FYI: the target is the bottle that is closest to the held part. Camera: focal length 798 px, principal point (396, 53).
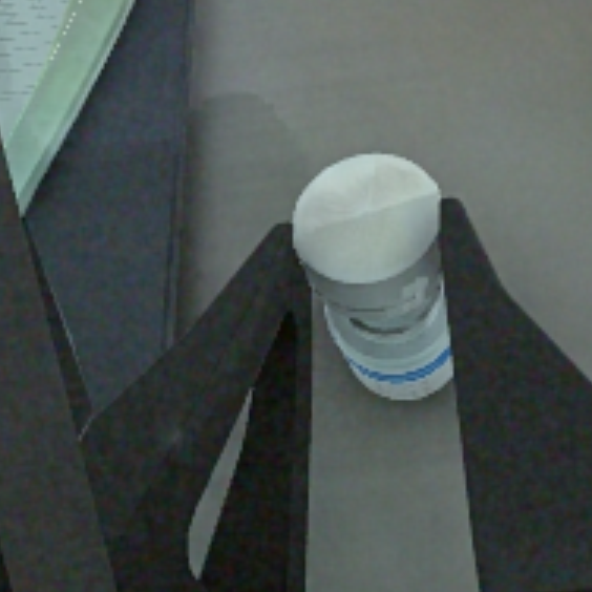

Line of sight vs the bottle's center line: 20.6 degrees
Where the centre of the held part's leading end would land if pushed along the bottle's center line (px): (387, 280)
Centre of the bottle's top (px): (387, 282)
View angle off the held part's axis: 32.5 degrees
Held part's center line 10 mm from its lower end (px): (368, 219)

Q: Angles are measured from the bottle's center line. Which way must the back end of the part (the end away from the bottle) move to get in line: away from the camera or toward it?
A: Toward it

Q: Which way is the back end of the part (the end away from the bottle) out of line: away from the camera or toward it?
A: Away from the camera
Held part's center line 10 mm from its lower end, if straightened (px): (370, 228)
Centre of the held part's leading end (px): (377, 249)
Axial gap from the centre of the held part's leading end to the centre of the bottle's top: 16.5 mm
